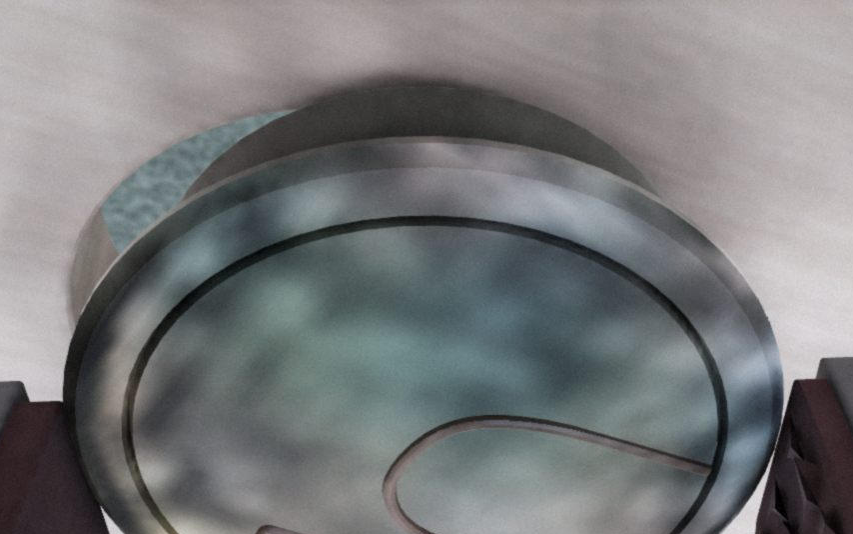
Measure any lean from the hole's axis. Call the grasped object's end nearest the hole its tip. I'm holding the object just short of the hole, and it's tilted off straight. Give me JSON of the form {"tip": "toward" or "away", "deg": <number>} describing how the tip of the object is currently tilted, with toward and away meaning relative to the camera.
{"tip": "away", "deg": 5}
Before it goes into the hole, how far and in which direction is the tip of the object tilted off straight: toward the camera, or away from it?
5° away from the camera
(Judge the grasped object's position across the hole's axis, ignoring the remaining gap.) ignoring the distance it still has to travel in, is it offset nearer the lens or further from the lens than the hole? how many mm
nearer the lens, 6.0 mm
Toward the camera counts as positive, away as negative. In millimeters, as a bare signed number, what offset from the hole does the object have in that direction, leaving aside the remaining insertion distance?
6.0
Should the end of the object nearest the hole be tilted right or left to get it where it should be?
left
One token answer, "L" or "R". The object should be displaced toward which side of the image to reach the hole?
L
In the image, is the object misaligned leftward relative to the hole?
No
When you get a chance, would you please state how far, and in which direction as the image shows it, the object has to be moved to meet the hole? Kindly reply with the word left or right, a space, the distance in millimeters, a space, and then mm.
left 7.1 mm
